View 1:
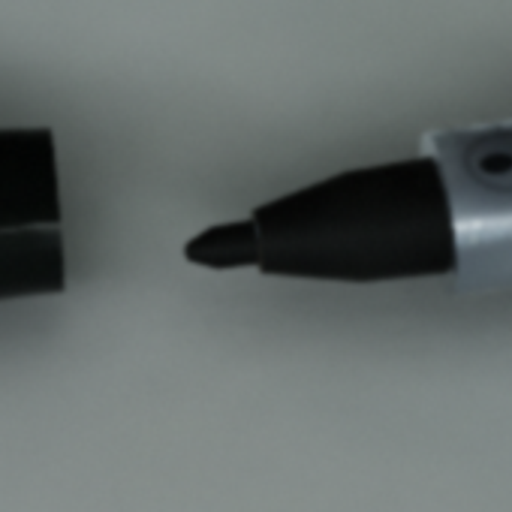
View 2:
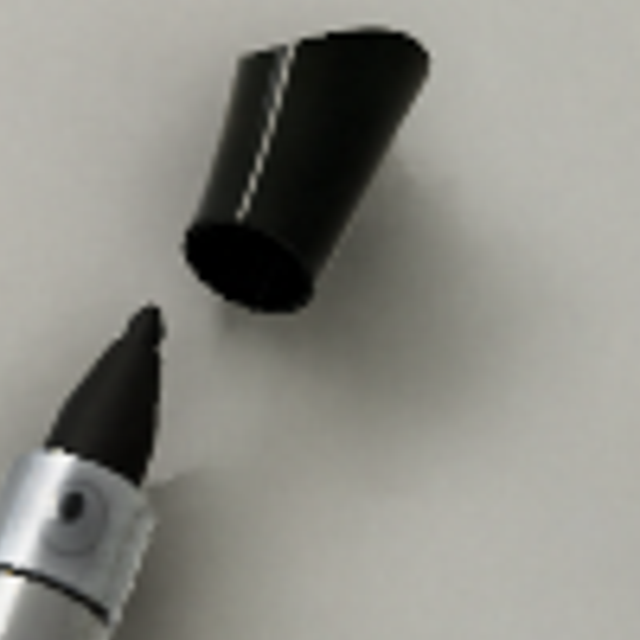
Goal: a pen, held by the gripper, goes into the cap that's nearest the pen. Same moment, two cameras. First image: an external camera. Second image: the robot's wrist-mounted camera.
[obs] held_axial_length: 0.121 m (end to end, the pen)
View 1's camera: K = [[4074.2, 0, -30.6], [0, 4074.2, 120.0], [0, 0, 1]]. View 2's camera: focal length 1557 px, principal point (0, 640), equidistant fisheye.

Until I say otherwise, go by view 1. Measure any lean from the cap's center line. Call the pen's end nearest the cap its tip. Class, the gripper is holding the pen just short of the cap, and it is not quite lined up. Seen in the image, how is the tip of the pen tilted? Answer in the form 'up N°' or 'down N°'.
down 4.0°
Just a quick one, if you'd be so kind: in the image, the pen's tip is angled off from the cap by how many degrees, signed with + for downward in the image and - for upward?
+4.0°
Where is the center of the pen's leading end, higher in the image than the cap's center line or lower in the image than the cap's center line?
lower
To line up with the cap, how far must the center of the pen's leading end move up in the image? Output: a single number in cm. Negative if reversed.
0.48
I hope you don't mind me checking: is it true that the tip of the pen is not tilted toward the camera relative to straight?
No
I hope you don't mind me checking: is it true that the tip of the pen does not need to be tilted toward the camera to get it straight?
Yes
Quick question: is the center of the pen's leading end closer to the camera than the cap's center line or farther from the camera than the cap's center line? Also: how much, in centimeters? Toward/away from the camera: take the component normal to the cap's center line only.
0.54 cm closer
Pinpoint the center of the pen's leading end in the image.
(183, 252)
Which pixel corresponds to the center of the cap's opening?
(56, 209)
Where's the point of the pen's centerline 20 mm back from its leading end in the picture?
(397, 221)
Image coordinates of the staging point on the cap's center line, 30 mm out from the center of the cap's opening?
(377, 185)
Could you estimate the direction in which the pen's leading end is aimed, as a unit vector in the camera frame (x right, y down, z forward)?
[-0.99, 0.14, -0.06]
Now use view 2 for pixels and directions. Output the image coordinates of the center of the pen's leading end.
(155, 305)
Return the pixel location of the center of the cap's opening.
(248, 266)
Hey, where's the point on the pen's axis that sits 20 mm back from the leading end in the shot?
(93, 463)
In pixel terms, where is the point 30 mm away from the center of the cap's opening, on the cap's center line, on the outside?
(141, 484)
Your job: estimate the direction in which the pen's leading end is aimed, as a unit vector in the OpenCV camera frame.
[0.35, -0.88, 0.33]
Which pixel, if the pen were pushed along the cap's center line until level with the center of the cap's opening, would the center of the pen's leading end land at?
(194, 229)
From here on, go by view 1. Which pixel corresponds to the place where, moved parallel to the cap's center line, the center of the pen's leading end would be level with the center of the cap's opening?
(62, 261)
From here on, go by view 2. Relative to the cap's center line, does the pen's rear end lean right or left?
right
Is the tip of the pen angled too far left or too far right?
Too far left
